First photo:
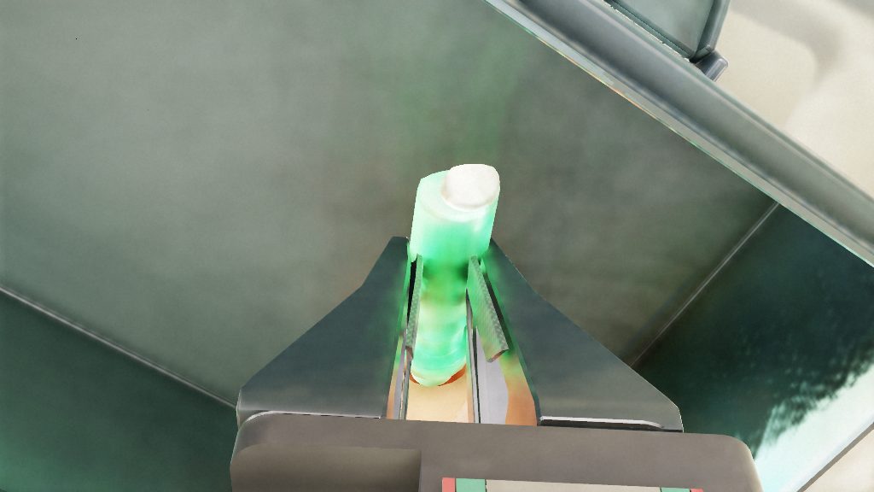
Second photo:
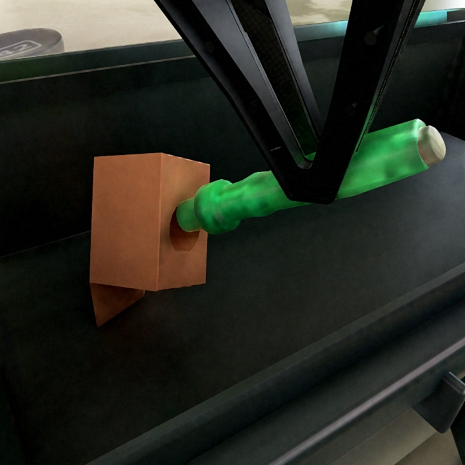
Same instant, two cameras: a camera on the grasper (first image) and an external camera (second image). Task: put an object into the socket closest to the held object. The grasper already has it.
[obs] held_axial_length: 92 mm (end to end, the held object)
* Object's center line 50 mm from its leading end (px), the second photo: [299, 180]
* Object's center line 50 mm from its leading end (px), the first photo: [444, 285]
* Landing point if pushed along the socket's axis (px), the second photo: [183, 216]
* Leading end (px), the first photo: [432, 367]
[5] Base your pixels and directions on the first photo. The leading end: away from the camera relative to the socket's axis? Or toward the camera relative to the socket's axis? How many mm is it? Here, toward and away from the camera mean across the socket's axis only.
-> Toward, 4 mm
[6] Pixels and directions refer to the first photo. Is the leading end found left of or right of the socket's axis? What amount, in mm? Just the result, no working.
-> 0 mm
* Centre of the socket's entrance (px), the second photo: [185, 227]
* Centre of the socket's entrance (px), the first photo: [434, 358]
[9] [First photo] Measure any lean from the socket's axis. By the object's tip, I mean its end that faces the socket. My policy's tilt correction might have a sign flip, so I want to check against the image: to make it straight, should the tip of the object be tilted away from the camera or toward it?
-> The tip should be tilted toward the camera.
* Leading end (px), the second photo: [186, 216]
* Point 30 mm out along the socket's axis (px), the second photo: [255, 230]
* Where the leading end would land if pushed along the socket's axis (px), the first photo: [432, 370]
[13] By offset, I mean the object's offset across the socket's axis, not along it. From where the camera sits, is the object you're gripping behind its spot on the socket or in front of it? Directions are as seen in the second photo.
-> In front
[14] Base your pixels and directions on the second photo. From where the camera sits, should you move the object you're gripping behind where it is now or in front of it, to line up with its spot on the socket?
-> Behind
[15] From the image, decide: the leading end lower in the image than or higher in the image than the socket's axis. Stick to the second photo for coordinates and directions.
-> Higher
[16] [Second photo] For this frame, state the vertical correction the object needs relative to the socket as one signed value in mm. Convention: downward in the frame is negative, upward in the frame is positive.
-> -4 mm
